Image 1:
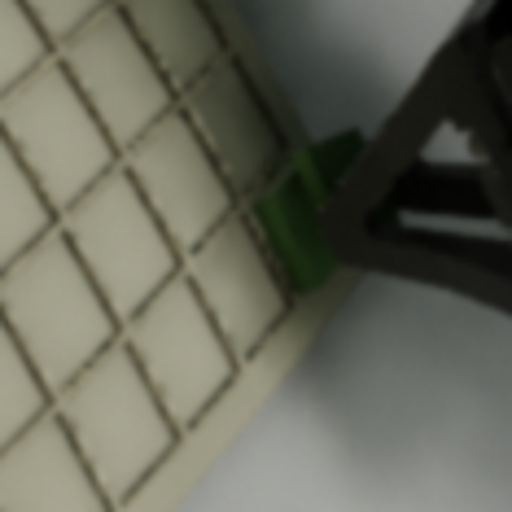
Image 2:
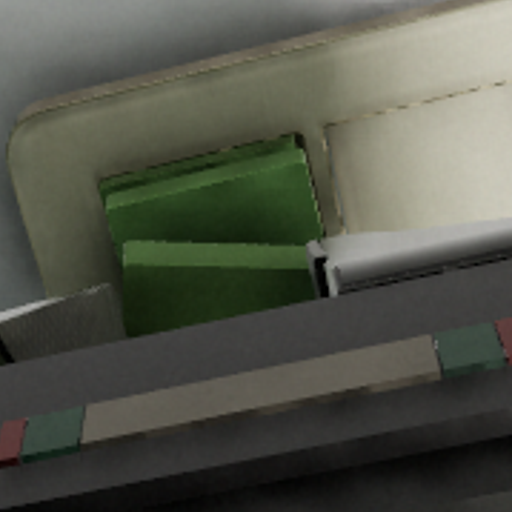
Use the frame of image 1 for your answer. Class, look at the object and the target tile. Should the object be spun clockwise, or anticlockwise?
anticlockwise
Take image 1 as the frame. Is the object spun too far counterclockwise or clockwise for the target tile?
Clockwise
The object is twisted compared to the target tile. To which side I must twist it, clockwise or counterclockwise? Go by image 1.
Counterclockwise
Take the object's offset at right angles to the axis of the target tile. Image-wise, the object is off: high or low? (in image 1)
High
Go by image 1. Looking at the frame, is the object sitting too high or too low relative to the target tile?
Too high
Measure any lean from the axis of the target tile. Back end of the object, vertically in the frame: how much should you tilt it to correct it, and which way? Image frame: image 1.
8°, down
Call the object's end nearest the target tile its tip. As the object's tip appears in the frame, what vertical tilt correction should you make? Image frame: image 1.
Tip tilted up
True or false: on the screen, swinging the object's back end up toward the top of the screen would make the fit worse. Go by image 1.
True
